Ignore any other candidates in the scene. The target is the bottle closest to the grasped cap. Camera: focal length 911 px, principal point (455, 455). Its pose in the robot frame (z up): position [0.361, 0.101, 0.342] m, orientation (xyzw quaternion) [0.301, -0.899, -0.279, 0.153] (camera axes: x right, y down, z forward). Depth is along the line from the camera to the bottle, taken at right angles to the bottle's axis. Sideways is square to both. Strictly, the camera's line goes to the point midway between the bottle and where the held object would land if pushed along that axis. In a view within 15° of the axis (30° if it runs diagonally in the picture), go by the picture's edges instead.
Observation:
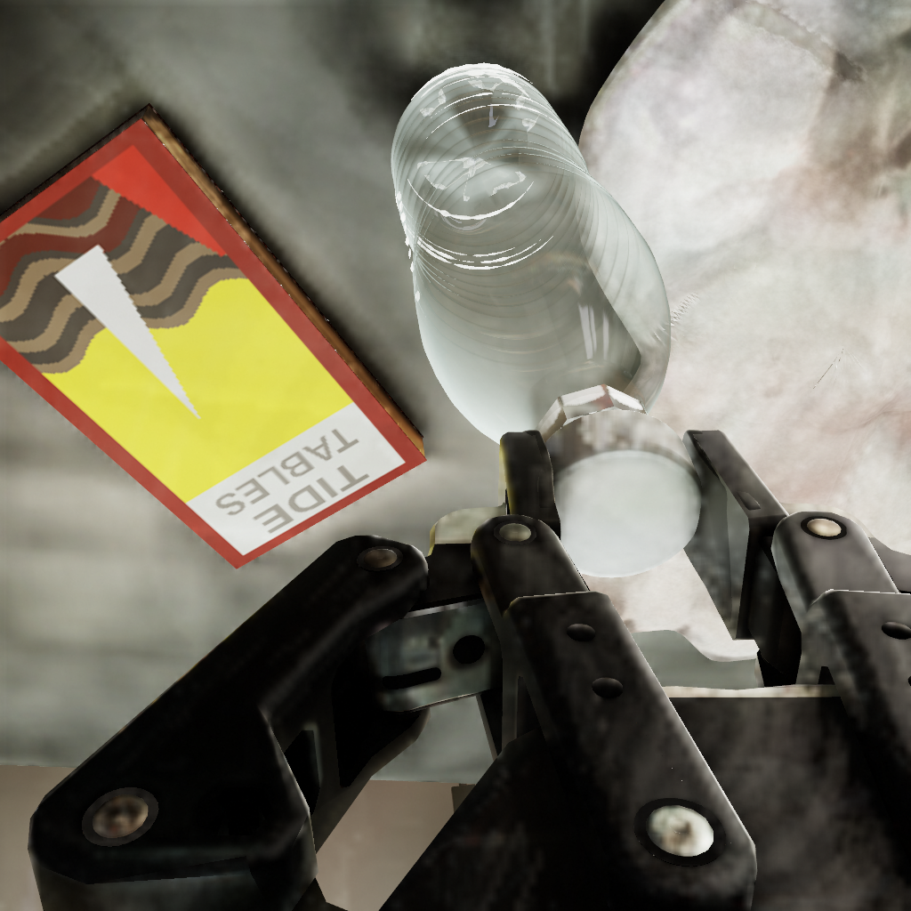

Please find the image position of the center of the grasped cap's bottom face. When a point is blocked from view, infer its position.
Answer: (609, 478)

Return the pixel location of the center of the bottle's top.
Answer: (599, 457)

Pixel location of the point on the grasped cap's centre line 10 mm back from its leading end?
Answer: (618, 510)

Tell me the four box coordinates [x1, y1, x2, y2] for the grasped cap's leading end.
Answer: [528, 408, 689, 541]

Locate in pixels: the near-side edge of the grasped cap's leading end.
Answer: (584, 414)

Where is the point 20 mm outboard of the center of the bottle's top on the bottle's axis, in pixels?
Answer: (624, 521)

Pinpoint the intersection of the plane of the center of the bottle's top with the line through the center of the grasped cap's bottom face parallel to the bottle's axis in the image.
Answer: (589, 428)

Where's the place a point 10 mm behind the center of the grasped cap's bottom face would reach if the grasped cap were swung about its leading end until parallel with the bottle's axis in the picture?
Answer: (622, 513)

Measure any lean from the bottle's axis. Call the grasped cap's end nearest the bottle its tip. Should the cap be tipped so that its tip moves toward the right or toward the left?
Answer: Its tip should move toward the left.

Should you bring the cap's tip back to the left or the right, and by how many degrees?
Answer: The left, 3°

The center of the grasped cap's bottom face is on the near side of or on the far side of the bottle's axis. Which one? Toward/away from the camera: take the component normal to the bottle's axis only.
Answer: Near side

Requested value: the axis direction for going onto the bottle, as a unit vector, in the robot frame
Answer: [0.00, 0.00, -1.00]

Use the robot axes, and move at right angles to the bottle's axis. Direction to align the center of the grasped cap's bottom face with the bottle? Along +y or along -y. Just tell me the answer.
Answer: +y

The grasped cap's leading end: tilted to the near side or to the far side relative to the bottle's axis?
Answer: Far side

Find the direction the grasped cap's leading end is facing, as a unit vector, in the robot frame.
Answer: [-0.10, 0.00, -1.00]
